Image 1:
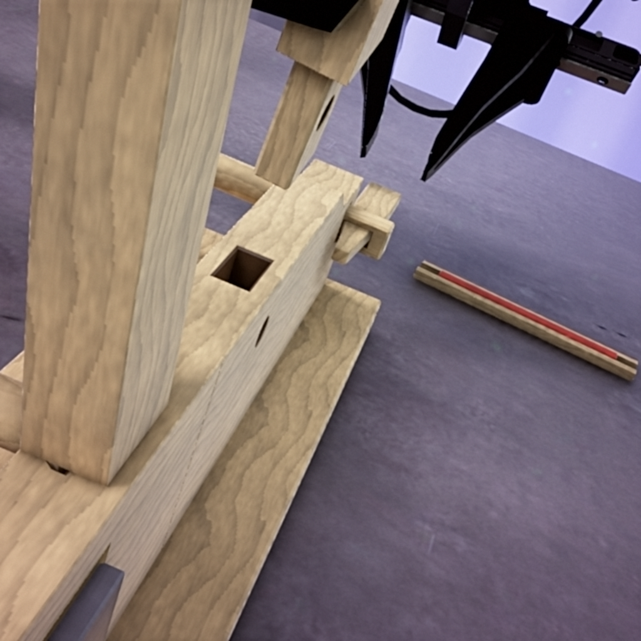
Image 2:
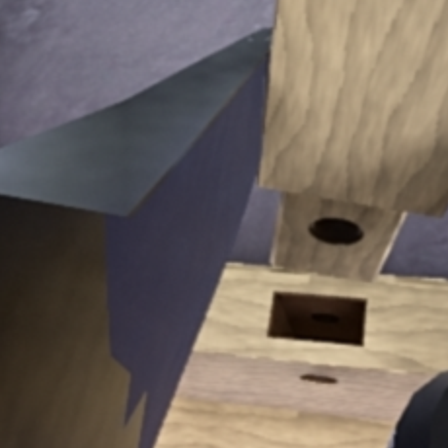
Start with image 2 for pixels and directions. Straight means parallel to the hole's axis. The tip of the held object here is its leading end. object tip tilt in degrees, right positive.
-14
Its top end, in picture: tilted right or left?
right
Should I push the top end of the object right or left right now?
Left
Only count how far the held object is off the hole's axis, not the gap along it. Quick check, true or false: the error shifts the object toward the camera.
False
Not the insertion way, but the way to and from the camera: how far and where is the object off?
0.8 mm too far from the camera
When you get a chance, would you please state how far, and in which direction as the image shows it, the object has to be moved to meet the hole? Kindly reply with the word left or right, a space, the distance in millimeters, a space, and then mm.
left 5.4 mm
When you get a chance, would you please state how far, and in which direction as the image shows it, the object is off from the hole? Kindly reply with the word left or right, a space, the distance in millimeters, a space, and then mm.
right 5.4 mm
